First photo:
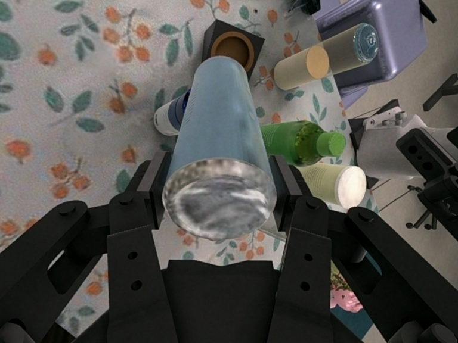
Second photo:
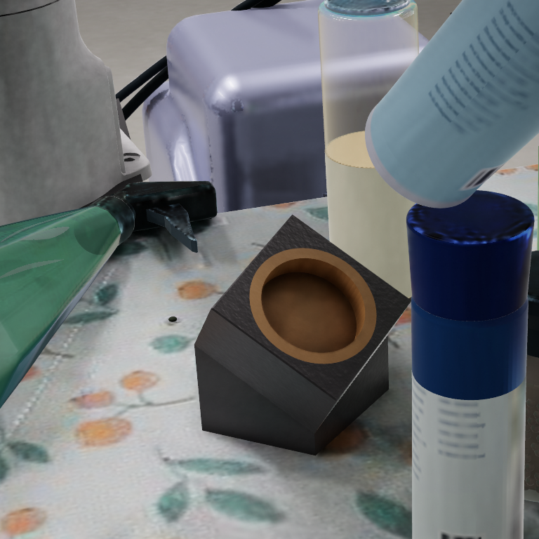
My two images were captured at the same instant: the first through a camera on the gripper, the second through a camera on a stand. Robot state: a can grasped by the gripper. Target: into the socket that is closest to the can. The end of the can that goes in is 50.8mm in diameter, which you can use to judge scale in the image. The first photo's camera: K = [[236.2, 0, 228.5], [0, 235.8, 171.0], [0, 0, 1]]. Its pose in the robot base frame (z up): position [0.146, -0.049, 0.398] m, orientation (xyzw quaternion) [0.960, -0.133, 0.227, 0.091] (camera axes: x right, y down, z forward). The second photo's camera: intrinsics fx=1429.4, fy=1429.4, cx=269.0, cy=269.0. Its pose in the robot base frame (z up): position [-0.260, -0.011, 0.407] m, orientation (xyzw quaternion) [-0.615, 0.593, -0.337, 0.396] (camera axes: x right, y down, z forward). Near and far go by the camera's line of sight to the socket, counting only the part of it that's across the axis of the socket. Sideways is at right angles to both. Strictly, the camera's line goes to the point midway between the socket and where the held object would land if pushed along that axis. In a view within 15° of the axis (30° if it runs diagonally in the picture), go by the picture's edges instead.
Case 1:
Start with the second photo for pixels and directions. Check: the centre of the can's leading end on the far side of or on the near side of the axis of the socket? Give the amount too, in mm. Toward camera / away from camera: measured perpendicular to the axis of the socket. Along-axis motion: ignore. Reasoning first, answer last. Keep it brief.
Leading end at [423, 150], socket at [313, 304]
Gap along the axis ≈ 155.4 mm
Pushed straight in, it lands at [310, 338]
Its miss has a component of 30.7 px to the near side
Scale that way ≈ 1.73 px/mm
Offset = 30.7 / 1.73 = 17.7 mm
Answer: Near side, 17.7 mm
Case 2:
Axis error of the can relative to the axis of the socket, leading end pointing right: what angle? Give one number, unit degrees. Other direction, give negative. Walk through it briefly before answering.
Leading end at [423, 150]
50 mm back along its center line: [489, 80]
If it were straight, that would be at [471, 70]
The difference has a component of 20.4 px right
At about 2.79 px/mm, that's 20.4 / 2.79 = 7.3 mm
Its tail end leans asin(7.3 / 50) = 8° that way, so its leading end points left
Answer: -8
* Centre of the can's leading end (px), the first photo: [220, 84]
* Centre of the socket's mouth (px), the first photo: [232, 56]
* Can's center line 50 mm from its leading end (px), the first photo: [220, 109]
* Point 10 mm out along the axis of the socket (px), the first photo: [232, 57]
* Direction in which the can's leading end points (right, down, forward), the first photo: [-0.02, -0.67, 0.74]
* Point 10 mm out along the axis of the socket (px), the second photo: [319, 294]
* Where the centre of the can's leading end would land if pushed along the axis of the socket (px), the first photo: [219, 58]
